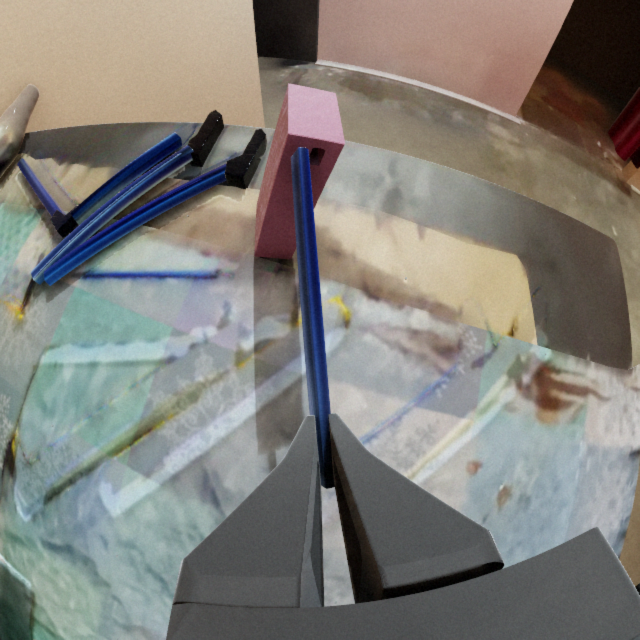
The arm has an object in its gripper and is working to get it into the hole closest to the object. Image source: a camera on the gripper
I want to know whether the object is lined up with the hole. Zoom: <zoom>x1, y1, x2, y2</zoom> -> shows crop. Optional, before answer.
<zoom>220, 90, 370, 240</zoom>
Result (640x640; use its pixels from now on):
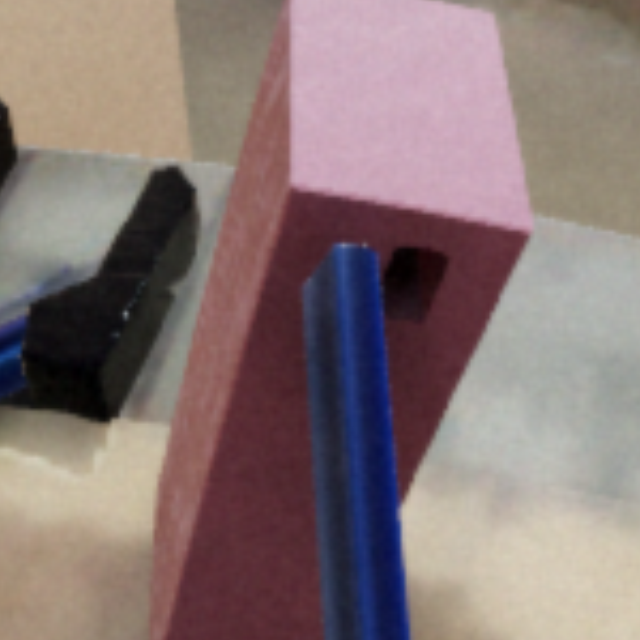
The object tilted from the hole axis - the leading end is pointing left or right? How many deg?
Left, 1°
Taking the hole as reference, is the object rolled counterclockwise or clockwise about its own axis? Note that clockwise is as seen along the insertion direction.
Clockwise
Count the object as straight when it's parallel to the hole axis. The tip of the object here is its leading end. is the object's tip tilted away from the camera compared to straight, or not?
no
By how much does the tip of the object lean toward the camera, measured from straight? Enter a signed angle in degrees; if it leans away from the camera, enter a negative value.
14°
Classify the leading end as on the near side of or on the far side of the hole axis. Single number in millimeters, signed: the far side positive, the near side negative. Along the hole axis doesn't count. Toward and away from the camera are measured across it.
-7
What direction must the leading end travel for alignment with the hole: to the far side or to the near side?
Far side
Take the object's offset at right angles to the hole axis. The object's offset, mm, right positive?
-7 mm
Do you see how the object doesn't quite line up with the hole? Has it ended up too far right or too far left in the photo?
It's ended up too far left.
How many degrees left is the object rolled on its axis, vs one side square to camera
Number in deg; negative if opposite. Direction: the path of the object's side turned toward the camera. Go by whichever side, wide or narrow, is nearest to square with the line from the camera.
-26
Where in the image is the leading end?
(339, 269)
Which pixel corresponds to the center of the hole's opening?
(410, 284)
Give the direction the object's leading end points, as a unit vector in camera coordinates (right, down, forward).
[-0.08, -0.99, 0.10]
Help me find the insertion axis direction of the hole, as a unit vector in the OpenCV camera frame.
[-0.06, -0.94, 0.34]
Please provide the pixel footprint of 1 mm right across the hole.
10.0
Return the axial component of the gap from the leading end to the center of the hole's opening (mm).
5 mm
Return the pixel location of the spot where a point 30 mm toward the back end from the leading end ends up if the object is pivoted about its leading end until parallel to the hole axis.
(348, 505)
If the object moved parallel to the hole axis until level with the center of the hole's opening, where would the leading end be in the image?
(338, 239)
